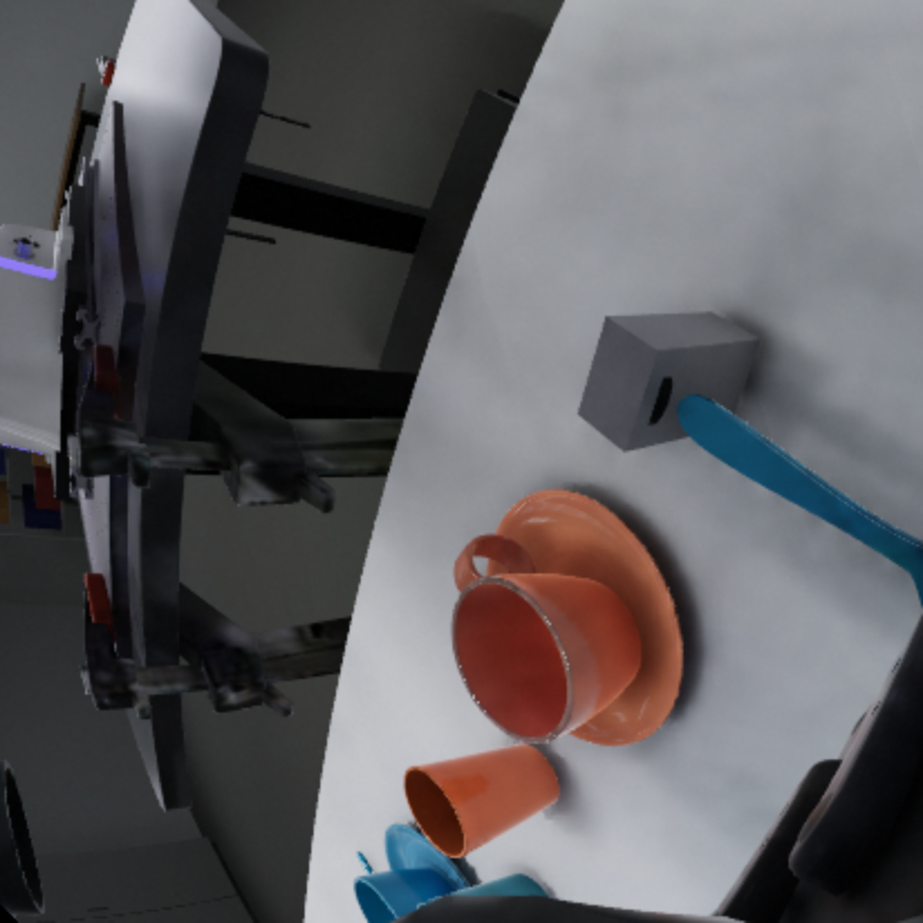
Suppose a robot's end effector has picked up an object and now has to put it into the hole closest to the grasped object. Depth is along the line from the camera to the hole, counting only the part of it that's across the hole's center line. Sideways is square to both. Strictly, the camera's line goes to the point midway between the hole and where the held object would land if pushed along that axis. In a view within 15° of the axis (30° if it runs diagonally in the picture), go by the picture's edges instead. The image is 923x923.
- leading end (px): (680, 404)
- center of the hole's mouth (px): (662, 401)
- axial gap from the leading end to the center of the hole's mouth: 4 mm
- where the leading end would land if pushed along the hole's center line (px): (671, 397)
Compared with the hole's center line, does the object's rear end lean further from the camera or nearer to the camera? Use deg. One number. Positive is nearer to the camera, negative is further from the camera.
-1.2
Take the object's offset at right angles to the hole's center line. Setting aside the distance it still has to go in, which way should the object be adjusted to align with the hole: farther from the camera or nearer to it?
Nearer
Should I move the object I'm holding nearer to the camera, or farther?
I should move it nearer.
